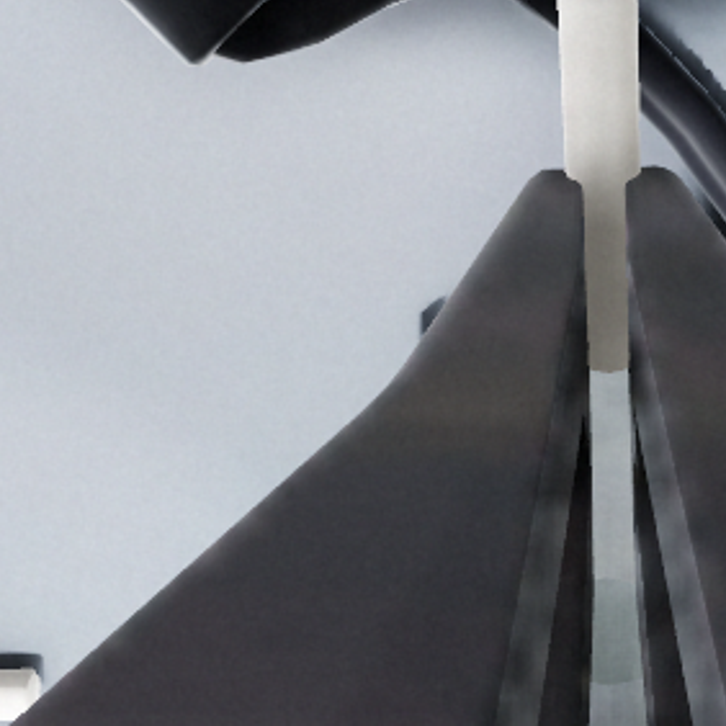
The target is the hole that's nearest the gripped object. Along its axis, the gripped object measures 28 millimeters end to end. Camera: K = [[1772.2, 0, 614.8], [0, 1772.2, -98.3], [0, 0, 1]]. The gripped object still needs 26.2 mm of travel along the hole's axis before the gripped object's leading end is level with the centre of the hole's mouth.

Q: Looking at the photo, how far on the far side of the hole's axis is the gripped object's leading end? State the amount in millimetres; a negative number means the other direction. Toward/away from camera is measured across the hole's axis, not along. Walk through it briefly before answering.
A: Leading end at (608, 353), hole at (607, 629)
Gap along the axis ≈ 26.2 mm
Pushed straight in, it lands at (598, 633)
Its miss has a component of 3.6 px to the near side
Scale that way ≈ 11.5 px/mm
Offset = 3.6 / 11.5 = 0.3 mm
Answer: -0.3
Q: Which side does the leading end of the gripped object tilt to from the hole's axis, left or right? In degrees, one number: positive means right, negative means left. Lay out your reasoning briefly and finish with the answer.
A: Leading end at (608, 353)
20 mm back along its center line: (600, 97)
If it were straight, that would be at (618, 97)
The difference has a component of 17.8 px left
At about 16.7 px/mm, that's 17.8 / 16.7 = 1.1 mm
Its tail end leans asin(1.1 / 20) = 3° that way, so its leading end points right
Answer: 3
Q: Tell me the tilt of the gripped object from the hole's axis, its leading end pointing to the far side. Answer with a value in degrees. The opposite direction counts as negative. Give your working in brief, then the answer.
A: Leading end at (608, 353)
20 mm back along its center line: (600, 97)
If it were straight, that would be at (618, 97)
The difference has a component of 0.5 px to the near side
At about 9.38 px/mm, that's 0.5 / 9.38 = 0.1 mm
Its tail end leans asin(0.1 / 20) = 0° that way
Answer: 0
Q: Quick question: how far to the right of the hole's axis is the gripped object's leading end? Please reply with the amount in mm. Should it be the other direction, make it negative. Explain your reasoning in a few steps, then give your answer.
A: Leading end at (608, 353), hole at (607, 629)
Gap along the axis ≈ 26.2 mm
Pushed straight in, it lands at (598, 633)
Its miss has a component of 9.2 px left
Scale that way ≈ 13.88 px/mm
Offset = 9.2 / 13.88 = 0.7 mm
Answer: -0.7
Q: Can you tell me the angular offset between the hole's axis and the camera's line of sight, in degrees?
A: 40
